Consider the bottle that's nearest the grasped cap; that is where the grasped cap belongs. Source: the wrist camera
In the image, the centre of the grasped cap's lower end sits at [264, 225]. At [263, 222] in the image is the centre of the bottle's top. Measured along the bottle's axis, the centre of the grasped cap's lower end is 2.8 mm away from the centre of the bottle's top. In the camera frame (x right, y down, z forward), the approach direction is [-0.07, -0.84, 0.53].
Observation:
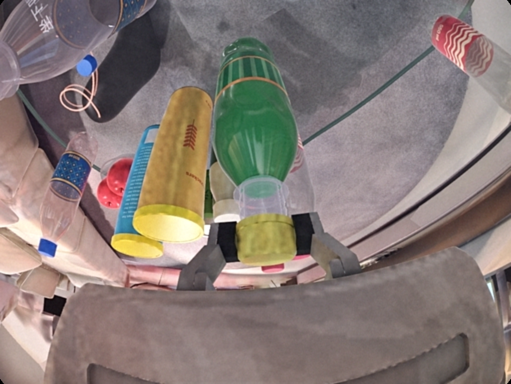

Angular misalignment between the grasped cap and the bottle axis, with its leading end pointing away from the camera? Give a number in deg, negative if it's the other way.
-1.3

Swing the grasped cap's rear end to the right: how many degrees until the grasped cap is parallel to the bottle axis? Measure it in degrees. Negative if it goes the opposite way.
0.4

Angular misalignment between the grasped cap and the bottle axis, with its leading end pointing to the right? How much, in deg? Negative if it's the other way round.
0.4

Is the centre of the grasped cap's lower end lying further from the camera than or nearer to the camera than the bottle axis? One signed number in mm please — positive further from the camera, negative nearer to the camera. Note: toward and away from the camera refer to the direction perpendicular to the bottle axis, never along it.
-1.5

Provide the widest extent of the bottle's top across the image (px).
46 px

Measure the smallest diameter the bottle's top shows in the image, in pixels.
19 px

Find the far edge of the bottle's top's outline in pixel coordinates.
[264, 230]

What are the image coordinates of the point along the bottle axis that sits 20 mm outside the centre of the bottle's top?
[267, 256]

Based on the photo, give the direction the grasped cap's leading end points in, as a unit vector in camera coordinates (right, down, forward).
[-0.07, -0.85, 0.52]

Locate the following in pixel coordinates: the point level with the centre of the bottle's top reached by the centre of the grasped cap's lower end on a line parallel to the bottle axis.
[264, 221]
